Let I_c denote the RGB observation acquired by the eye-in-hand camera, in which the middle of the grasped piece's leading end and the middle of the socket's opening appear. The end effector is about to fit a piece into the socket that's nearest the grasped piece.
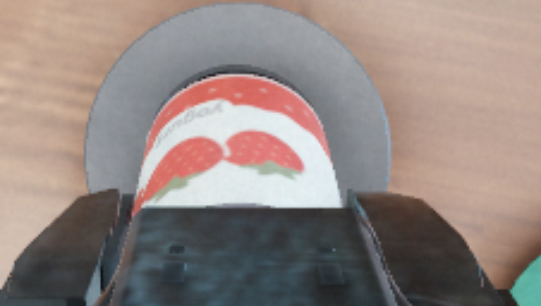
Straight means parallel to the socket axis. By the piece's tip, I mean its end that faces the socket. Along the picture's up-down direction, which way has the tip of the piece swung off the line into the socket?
Upward
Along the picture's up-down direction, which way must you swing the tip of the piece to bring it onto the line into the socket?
Downward
